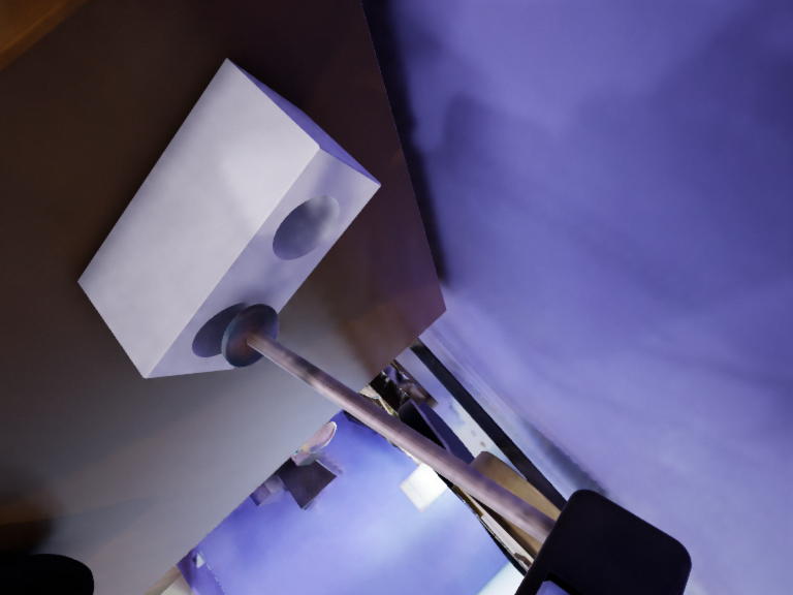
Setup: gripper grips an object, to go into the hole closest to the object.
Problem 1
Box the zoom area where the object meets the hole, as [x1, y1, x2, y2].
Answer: [100, 180, 470, 550]
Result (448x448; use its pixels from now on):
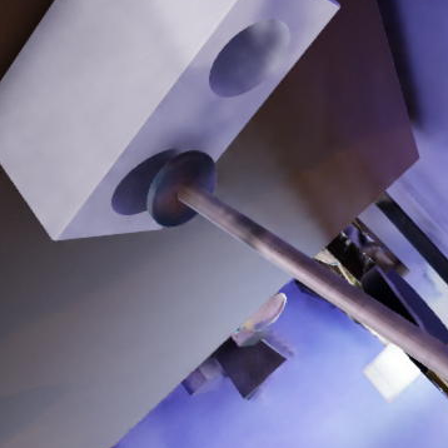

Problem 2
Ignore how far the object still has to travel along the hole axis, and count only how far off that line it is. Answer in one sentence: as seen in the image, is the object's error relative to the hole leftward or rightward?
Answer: Its error is rightward.

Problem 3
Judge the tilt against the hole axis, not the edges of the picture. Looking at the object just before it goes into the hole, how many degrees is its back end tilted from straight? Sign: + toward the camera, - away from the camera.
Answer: +14°

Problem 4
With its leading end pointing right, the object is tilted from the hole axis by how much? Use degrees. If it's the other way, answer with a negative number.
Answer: -13

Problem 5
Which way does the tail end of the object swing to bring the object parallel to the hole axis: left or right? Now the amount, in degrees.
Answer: left, 13 deg
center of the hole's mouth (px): [155, 182]
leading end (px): [180, 187]
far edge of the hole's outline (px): [168, 198]
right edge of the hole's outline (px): [193, 153]
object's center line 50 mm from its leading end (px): [354, 301]
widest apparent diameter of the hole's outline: 97 px
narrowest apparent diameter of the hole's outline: 45 px
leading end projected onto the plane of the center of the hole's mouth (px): [170, 173]
